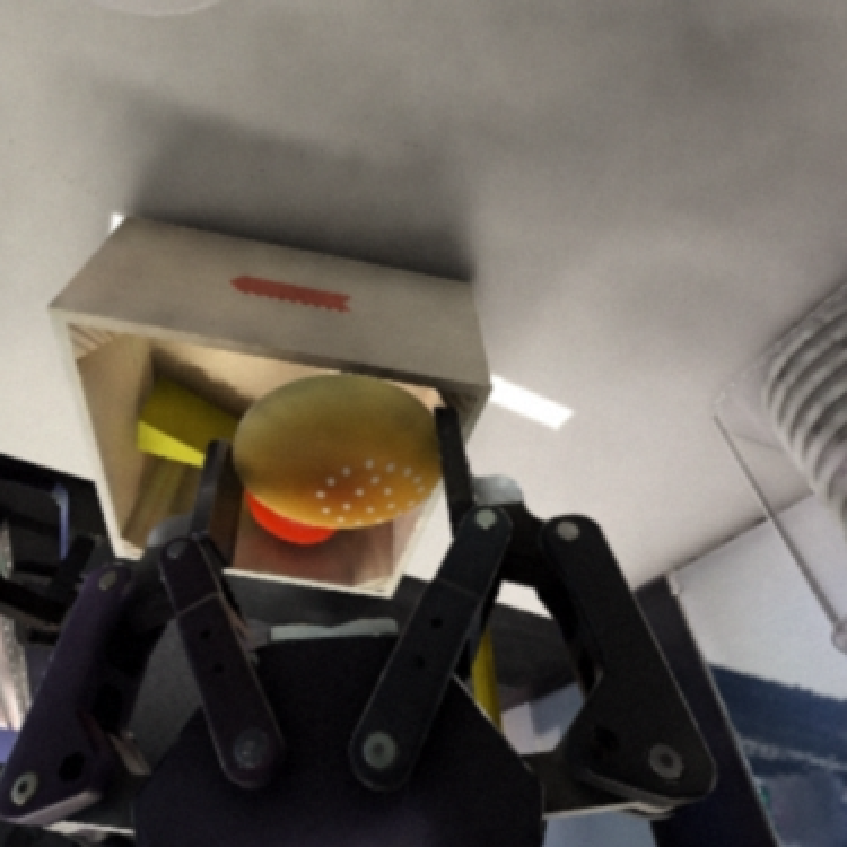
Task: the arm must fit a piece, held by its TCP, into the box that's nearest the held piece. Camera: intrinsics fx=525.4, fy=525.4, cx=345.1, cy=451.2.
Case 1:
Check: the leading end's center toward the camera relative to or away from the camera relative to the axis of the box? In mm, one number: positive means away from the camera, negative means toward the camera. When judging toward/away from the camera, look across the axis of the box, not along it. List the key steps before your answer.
Leading end at (339, 448), box at (265, 490)
Gap along the axis ≈ 3.4 mm
Pushed straight in, it lands at (340, 441)
Its miss has a component of 60.9 px toward the camera
Scale that way ≈ 1.84 px/mm
Offset = 60.9 / 1.84 = 33.1 mm
Answer: -33.1
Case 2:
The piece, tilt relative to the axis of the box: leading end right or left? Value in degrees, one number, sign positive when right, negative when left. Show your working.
Leading end at (339, 448)
10 mm back along its center line: (339, 471)
If it were straight, that would be at (337, 470)
The difference has a component of 2.6 px right
At about 3.09 px/mm, that's 2.6 / 3.09 = 0.8 mm
Its tail end leans asin(0.8 / 10) = 5° that way, so its leading end points left
Answer: -5
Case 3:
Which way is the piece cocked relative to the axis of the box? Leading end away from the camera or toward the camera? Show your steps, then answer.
If it were straight, the piece would be seen about 46° from end-on
It's seen about 49° from end-on
Its tail end leans 49 - 46 = 3° away from the camera, so its leading end points toward the camera
Answer: toward
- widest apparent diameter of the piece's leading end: 203 px
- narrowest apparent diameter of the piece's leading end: 135 px
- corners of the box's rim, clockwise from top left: (65, 321), (477, 396), (386, 592), (122, 553)
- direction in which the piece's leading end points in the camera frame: [-0.01, -0.76, 0.65]
